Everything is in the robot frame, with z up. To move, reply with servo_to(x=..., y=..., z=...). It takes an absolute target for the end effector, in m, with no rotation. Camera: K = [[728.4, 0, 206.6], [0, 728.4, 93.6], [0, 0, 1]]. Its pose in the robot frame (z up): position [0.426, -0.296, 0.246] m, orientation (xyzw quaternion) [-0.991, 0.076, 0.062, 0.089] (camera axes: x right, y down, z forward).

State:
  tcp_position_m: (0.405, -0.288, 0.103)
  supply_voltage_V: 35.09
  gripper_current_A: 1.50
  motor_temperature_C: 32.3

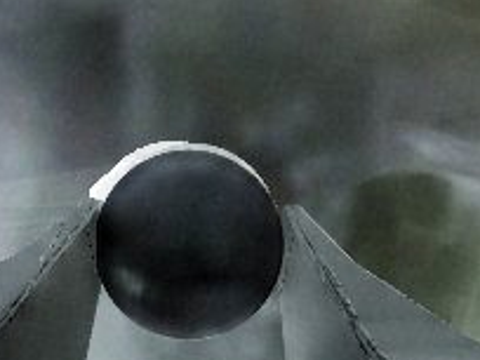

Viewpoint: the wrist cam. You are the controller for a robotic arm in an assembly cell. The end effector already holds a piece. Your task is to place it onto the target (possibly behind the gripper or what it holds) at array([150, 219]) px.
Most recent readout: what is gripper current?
1.50 A
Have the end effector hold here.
servo_to(x=0.405, y=-0.288, z=0.103)
